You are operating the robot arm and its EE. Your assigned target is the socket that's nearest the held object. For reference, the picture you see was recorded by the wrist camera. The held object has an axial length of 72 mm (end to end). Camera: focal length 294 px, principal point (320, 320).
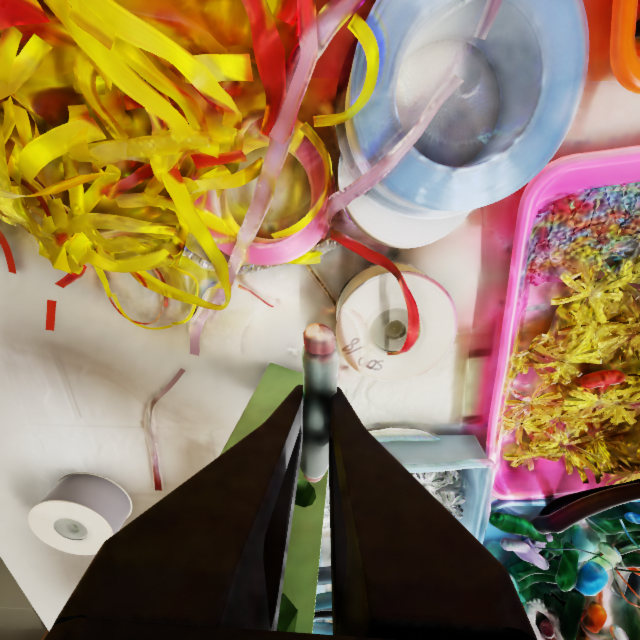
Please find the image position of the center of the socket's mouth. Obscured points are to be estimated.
(302, 492)
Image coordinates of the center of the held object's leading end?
(313, 476)
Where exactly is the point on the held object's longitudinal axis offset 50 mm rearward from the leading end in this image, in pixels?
(317, 381)
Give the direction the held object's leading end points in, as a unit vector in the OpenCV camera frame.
[-0.04, 0.89, 0.45]
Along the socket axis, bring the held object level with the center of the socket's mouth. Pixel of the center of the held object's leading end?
(306, 493)
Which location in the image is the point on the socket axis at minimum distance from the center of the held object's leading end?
(309, 475)
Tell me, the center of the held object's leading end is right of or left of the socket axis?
Right
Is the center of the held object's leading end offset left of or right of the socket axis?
Right
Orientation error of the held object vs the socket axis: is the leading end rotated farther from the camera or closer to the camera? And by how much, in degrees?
Farther, 9.0°
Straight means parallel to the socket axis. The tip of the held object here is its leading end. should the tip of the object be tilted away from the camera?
no
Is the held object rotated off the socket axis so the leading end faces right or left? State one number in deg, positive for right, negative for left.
13.5
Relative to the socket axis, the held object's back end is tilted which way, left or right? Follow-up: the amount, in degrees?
Left, 13.5°
